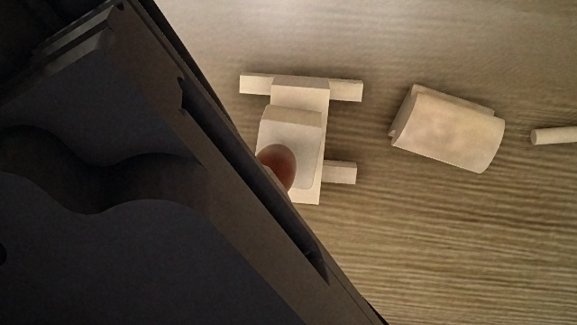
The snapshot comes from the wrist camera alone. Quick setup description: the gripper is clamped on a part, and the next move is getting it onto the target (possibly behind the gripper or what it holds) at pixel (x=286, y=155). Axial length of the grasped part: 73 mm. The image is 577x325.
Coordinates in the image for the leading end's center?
(277, 161)

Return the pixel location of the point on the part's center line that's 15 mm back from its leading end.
(273, 170)

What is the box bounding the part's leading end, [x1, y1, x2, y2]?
[258, 142, 295, 179]

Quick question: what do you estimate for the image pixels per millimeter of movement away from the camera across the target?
2.1

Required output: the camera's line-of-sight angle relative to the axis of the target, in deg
19°

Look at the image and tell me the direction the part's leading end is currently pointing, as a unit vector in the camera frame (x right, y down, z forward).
[0.09, -0.27, 0.96]

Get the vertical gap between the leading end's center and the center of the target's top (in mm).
1.8 mm

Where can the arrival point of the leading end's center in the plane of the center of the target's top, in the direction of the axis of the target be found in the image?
(277, 159)

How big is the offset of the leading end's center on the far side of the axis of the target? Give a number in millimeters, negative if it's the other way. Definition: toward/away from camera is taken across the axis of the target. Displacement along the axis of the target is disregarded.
2.9

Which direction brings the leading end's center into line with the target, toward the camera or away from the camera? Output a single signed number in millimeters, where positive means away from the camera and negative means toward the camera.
-2.9

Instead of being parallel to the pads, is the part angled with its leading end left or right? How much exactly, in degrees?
0°

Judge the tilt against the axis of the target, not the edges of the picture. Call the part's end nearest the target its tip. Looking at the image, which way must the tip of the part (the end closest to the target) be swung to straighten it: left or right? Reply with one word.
left

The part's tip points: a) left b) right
b

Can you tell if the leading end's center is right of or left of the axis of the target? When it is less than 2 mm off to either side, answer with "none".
Left

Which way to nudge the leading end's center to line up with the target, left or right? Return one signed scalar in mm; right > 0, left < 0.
3.7

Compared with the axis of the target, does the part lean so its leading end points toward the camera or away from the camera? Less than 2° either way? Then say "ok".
Away
